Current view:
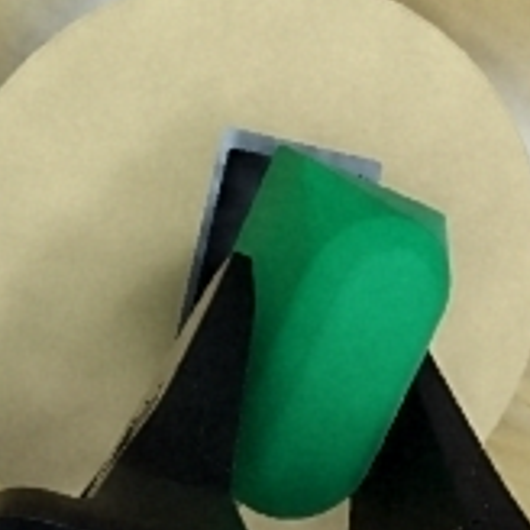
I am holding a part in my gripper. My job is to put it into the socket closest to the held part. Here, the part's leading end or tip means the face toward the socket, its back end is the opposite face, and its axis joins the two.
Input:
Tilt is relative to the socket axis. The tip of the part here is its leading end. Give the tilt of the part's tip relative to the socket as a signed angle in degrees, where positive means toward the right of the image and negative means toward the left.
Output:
+2°

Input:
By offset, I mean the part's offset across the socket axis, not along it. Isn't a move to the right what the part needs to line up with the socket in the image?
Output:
No

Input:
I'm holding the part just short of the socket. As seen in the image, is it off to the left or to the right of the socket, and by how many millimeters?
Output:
To the right, 1.5 mm

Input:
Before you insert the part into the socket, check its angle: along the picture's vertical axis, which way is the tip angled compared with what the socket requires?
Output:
Up

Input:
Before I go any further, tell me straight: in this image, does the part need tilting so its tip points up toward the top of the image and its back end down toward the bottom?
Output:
No

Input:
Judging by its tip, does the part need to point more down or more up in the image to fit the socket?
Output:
down

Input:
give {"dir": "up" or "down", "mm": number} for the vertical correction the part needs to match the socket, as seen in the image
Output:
{"dir": "down", "mm": 1.9}

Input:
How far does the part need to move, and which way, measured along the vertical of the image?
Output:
1.9 mm toward the bottom

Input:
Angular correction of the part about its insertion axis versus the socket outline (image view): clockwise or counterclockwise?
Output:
counterclockwise

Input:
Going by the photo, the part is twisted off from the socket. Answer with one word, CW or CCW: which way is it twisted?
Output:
CW
